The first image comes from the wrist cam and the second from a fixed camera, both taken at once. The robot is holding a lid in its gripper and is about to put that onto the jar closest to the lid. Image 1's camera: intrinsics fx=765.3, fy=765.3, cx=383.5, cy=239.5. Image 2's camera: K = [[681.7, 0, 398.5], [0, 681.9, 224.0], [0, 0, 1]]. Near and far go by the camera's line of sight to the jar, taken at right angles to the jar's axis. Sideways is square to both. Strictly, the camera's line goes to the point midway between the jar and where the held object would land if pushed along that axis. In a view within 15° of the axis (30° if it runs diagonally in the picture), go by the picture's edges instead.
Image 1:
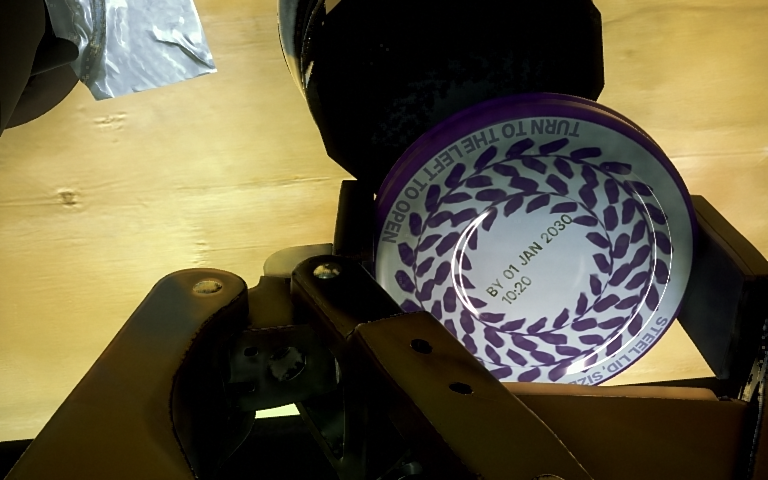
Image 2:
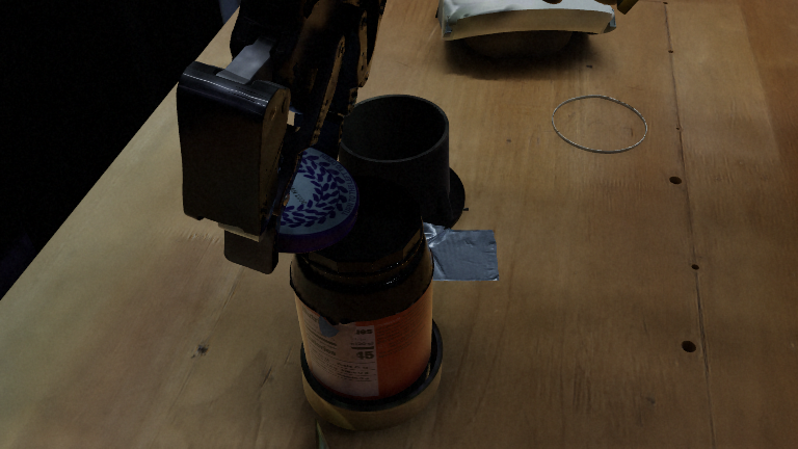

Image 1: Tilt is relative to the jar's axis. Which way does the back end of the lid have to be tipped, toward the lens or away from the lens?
Away from the lens
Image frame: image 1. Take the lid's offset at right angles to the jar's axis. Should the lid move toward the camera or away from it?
toward
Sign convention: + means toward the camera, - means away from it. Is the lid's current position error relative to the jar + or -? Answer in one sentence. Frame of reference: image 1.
The error is -.
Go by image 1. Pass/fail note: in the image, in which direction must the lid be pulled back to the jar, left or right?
Left
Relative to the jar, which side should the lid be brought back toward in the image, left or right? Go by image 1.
Left
